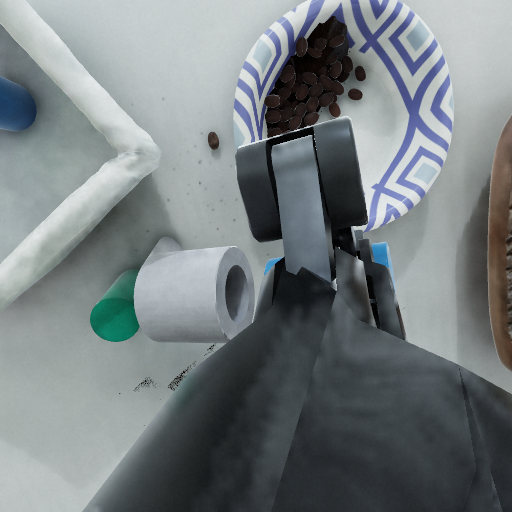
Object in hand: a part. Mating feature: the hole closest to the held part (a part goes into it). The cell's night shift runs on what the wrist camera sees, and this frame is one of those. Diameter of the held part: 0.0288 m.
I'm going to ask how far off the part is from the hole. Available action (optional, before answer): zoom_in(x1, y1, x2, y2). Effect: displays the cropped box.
zoom_in(150, 190, 400, 440)
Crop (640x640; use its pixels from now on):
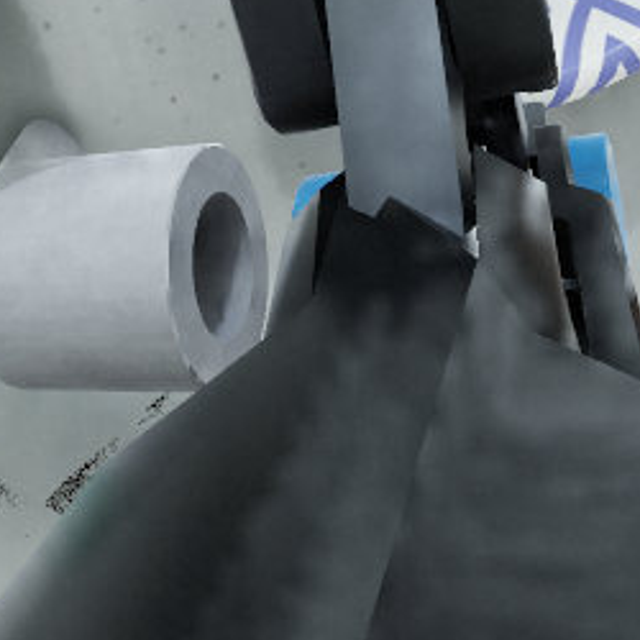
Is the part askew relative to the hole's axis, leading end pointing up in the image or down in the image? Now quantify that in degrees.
down, 3.2°
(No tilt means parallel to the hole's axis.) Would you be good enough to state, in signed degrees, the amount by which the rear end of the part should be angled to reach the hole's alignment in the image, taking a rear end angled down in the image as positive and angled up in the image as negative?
+3.2°
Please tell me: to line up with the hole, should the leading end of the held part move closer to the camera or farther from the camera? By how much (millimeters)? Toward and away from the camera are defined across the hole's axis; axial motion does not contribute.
closer, 4 mm
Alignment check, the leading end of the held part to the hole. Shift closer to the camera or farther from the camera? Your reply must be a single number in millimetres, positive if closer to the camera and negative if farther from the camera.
4
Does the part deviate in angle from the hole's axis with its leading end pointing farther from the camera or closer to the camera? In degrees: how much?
farther, 5.2°
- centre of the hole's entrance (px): [225, 265]
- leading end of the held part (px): [319, 242]
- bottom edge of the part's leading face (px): [326, 309]
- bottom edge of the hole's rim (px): [228, 341]
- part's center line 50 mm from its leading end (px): [561, 215]
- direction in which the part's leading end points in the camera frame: [-0.90, 0.14, 0.42]
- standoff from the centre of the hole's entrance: 21 mm
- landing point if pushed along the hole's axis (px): [231, 246]
